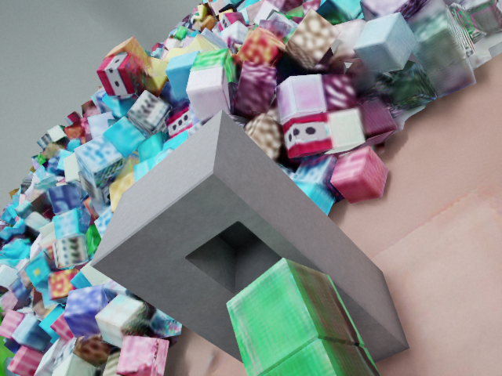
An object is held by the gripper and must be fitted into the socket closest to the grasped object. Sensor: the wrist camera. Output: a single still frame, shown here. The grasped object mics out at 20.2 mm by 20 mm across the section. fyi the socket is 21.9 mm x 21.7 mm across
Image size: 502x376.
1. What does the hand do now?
Swing the object's rear end 17° left and 11° towards the camera, pivoting on its leading end. Roll it 4° clockwise, as seen from its rear end. Move the object 11.7 mm left and 6.5 mm away from the camera. Then slide it straight in.
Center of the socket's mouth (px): (235, 259)
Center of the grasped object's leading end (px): (278, 288)
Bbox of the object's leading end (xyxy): [224, 255, 329, 314]
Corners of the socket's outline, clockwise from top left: (183, 257), (238, 220), (287, 262), (233, 294)
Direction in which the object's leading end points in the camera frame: [-0.29, -0.68, 0.67]
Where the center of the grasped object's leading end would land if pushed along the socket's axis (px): (275, 243)
